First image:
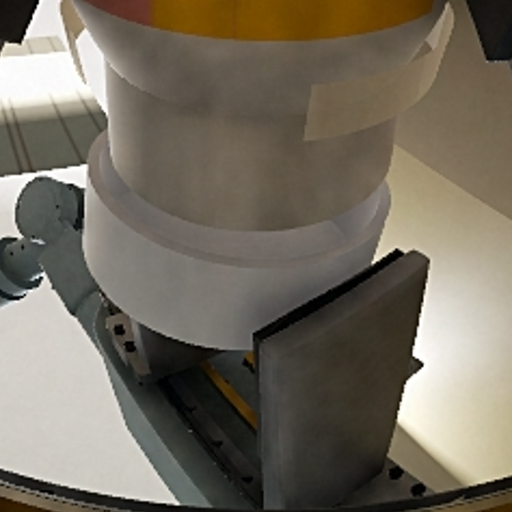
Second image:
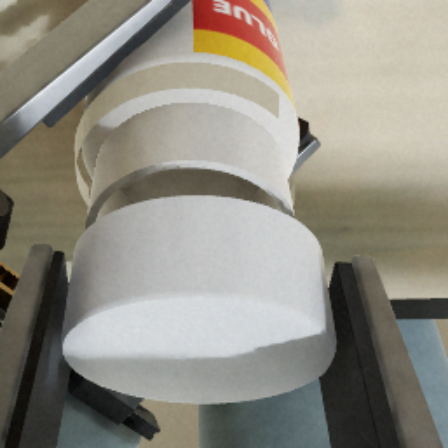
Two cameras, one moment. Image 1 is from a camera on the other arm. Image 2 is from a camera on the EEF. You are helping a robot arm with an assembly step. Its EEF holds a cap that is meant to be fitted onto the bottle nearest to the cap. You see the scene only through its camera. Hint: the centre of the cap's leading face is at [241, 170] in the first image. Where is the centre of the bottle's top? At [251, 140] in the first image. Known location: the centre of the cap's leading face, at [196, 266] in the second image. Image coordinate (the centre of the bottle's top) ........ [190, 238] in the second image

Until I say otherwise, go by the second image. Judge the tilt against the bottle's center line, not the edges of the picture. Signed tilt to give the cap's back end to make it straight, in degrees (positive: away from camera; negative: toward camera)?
-8.4°
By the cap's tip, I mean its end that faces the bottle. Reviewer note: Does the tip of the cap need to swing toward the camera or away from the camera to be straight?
The tip needs to swing 8.4° away from the camera.
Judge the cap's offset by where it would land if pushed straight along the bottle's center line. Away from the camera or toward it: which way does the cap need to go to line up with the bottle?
toward
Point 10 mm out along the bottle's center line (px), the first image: [249, 186]
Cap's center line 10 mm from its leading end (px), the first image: [232, 214]
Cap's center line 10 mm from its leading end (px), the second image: [197, 311]
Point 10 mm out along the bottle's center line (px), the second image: [190, 275]
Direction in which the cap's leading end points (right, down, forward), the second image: [0.03, -0.73, 0.68]
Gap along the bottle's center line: 7 mm
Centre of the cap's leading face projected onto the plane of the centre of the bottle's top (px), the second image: [196, 240]
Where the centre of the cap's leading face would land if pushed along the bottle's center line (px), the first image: [242, 138]
